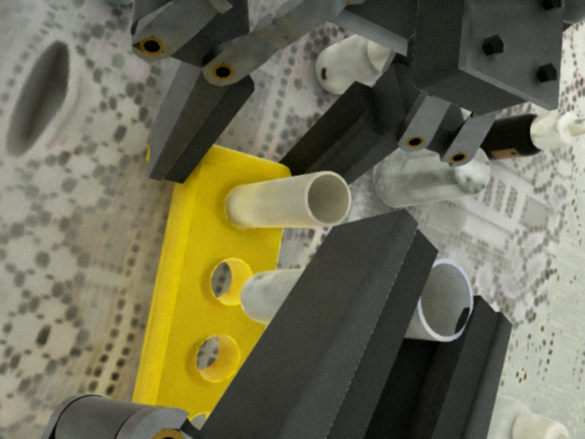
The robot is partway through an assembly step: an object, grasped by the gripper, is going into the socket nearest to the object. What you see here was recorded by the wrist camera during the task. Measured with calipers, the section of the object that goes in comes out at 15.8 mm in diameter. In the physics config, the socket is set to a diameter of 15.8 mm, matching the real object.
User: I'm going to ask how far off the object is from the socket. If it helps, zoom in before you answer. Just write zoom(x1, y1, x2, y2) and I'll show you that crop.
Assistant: zoom(140, 160, 320, 340)
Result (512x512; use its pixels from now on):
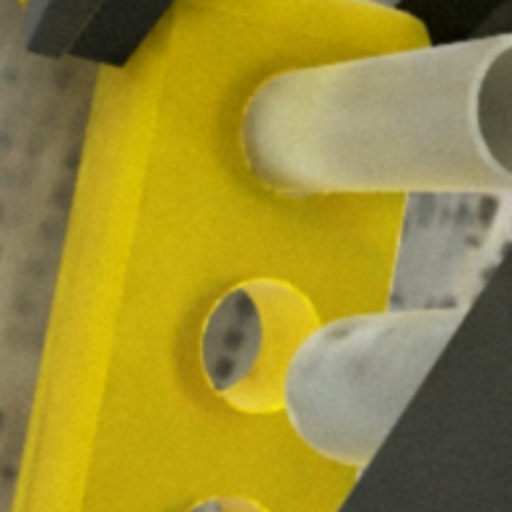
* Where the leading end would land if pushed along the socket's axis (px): [221, 364]
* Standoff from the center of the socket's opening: 30.0 mm
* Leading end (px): [331, 389]
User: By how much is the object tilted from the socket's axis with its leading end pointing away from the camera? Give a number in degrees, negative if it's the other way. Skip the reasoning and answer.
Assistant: -3
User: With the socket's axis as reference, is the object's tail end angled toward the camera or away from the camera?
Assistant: Away
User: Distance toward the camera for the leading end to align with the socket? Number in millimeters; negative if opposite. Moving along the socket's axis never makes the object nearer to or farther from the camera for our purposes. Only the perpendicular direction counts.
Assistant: -4.9
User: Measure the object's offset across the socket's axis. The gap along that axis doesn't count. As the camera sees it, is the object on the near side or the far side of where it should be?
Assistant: the near side
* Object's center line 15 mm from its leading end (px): [407, 390]
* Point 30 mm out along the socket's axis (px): [376, 368]
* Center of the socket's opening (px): [262, 345]
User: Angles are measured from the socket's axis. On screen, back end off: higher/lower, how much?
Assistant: Higher, 6°
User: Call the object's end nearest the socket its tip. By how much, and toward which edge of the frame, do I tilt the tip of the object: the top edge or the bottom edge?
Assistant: 6° toward the top edge
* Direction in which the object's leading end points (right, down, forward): [-0.56, 0.10, 0.82]
